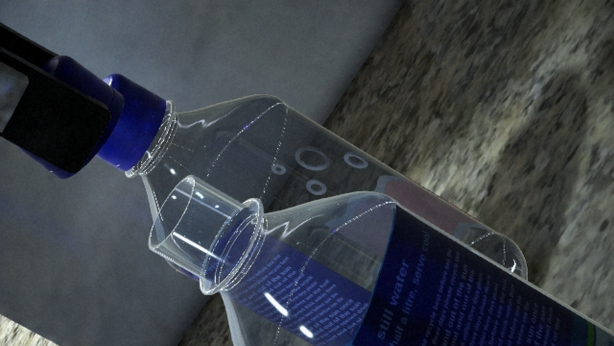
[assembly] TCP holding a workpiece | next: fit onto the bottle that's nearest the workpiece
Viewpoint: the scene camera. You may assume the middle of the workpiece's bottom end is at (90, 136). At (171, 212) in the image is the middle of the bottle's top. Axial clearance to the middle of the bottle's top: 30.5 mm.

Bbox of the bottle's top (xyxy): [148, 175, 195, 250]
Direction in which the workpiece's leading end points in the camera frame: [0.73, 0.57, 0.38]
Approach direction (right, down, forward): [0.81, 0.48, 0.33]
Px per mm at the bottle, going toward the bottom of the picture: 3.4
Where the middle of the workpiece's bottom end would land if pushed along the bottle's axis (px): (177, 186)
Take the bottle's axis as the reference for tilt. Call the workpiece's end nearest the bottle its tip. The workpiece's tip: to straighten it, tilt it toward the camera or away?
Toward, by 4°.
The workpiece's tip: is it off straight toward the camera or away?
Away, by 4°.
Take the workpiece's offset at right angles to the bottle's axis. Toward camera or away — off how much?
8.0 mm away from the camera.
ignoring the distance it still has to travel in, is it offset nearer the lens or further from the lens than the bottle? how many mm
further from the lens, 8.0 mm
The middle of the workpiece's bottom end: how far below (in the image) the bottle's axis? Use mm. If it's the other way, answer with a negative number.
-7.4
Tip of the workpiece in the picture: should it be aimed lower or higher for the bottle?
higher
